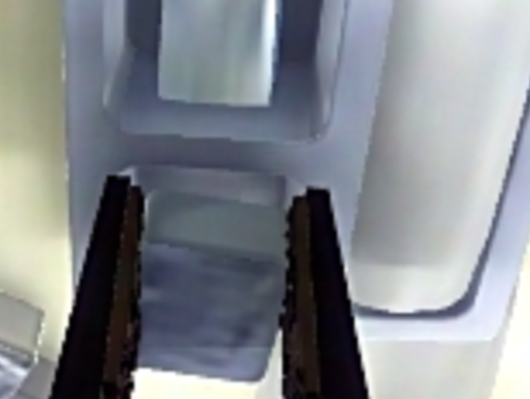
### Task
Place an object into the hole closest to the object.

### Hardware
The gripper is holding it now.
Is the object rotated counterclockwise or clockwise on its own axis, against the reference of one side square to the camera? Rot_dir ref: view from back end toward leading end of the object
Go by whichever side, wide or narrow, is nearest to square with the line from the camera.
clockwise
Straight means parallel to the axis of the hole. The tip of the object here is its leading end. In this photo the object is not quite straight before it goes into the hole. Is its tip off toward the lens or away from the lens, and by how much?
Away from the lens, 4°
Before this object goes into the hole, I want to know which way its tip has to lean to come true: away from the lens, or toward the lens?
Toward the lens
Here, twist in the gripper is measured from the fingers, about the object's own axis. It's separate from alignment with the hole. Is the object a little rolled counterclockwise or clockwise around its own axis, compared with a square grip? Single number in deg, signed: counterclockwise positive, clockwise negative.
-7
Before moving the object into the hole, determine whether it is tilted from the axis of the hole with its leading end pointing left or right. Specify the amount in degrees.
0°
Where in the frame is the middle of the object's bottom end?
(208,258)
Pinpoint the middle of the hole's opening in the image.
(206,242)
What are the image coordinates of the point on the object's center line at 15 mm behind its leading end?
(205,311)
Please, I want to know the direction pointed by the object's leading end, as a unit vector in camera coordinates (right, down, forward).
[-0.05, -0.47, 0.88]
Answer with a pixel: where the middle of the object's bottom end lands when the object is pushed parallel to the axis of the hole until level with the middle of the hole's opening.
(209,242)
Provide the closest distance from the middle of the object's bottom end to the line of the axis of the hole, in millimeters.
0.5 mm
